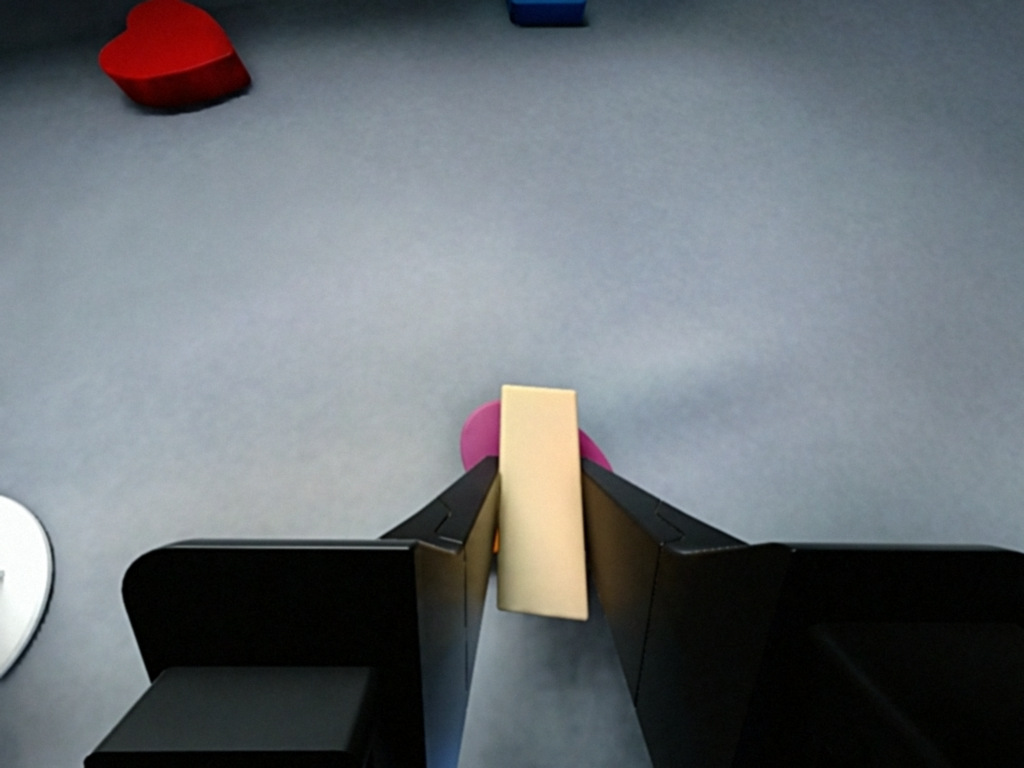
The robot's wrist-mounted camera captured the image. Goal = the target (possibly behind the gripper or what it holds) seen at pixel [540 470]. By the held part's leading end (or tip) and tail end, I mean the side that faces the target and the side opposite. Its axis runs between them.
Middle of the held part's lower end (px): x=533, y=491
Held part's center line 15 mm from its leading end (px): x=538, y=492
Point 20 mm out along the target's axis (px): x=550, y=468
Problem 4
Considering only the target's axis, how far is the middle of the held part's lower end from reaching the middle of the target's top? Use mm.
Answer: Hard to tell when looking along the axis: about 0 to 12 mm. A side view would settle it.
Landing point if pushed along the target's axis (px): x=533, y=491
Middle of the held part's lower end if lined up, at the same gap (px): x=541, y=470
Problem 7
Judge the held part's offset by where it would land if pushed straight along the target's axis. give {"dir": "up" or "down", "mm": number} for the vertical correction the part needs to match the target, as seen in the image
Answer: {"dir": "up", "mm": 6.7}
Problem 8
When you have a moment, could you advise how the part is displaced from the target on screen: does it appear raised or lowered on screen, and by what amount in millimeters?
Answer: Lowered, 6.7 mm
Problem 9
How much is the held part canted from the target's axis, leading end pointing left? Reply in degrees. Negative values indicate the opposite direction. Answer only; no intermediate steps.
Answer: -1
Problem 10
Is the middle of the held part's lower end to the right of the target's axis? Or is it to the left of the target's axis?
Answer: Left
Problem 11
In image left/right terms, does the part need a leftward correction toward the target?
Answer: No
